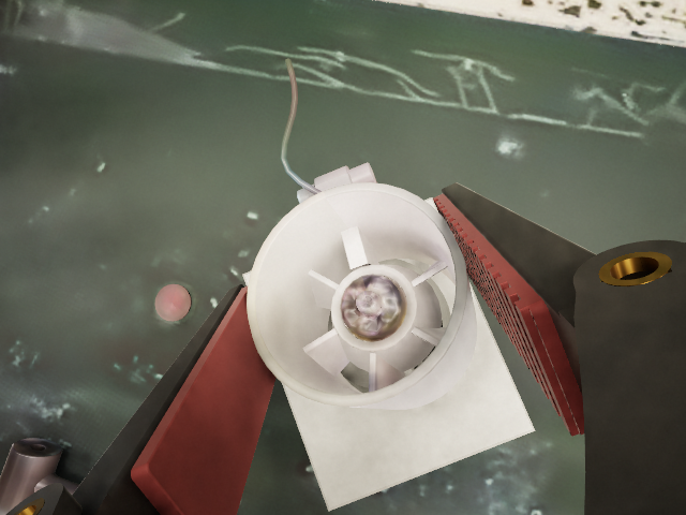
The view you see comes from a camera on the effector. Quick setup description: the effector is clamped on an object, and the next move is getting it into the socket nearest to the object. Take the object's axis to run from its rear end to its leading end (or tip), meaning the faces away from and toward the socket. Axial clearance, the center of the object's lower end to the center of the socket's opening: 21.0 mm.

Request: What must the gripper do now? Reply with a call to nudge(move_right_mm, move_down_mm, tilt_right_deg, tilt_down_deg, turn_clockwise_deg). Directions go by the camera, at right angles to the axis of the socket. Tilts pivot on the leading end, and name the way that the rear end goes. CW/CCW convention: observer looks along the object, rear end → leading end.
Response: nudge(-5.5, 0.8, 14, 12, 0)
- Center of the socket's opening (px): (379, 327)
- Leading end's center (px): (395, 326)
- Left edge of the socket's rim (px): (309, 327)
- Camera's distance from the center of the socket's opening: 18.4 cm
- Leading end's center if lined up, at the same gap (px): (380, 329)
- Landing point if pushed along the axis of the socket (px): (393, 325)
